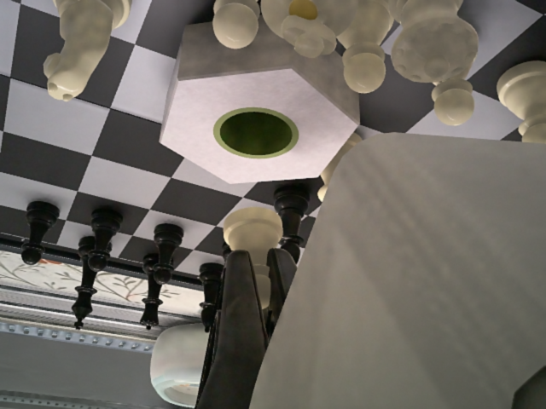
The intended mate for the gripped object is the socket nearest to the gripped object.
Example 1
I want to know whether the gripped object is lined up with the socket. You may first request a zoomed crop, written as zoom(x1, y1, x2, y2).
zoom(160, 80, 400, 320)
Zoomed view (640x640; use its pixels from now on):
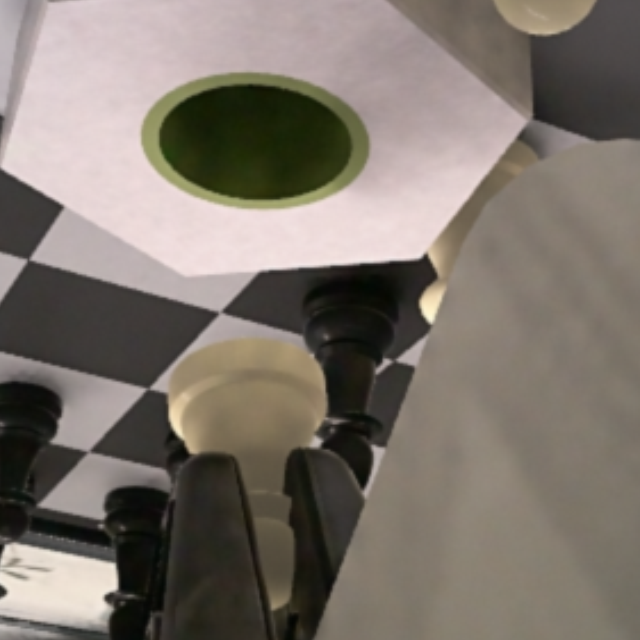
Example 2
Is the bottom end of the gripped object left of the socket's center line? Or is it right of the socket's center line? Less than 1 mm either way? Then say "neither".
neither
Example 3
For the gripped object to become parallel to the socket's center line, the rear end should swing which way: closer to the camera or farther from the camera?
farther
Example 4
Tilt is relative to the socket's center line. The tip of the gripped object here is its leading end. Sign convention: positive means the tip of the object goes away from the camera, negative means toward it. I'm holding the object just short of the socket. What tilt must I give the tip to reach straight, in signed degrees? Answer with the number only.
-8
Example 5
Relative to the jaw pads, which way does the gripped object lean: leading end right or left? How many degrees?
0 degrees
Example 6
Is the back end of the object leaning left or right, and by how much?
Right, 6°
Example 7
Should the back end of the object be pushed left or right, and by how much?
Left, 6°
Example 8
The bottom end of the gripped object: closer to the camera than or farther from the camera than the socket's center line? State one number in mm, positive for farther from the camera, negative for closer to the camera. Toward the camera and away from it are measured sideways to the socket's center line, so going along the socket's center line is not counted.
10.7
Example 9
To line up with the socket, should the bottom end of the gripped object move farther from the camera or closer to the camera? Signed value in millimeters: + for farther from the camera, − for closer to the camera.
-10.7
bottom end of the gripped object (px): (246, 382)
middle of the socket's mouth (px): (255, 145)
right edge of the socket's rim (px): (352, 151)
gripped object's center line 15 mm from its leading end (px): (255, 517)
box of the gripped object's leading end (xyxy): [168, 335, 324, 425]
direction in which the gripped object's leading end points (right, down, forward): [-0.08, -0.80, 0.60]
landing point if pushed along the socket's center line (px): (256, 207)
